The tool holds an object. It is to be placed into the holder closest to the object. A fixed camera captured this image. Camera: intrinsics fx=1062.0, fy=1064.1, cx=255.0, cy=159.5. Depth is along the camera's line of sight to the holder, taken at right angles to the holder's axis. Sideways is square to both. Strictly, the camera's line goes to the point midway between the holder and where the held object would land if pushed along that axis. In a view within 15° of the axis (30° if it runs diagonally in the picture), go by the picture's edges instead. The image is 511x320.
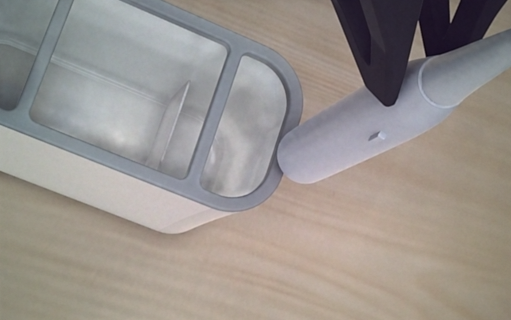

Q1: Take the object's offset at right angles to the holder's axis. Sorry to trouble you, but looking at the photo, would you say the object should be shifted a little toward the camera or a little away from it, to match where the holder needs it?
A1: toward

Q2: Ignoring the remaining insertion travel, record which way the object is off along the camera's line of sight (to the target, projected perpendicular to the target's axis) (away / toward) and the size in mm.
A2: Away, 12.8 mm

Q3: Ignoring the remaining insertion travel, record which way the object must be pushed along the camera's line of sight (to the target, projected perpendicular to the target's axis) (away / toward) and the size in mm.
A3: Toward, 12.8 mm

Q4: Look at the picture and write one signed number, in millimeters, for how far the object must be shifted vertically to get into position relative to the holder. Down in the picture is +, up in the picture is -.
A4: -21.6 mm

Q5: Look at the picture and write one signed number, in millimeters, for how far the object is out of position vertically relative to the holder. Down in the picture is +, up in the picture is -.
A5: +21.6 mm

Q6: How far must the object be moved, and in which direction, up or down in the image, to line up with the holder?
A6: 21.6 mm up

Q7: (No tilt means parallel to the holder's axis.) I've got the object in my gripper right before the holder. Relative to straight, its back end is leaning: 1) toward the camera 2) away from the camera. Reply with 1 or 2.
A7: 1

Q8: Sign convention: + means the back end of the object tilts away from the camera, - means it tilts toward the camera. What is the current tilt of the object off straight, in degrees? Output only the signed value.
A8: -4.8
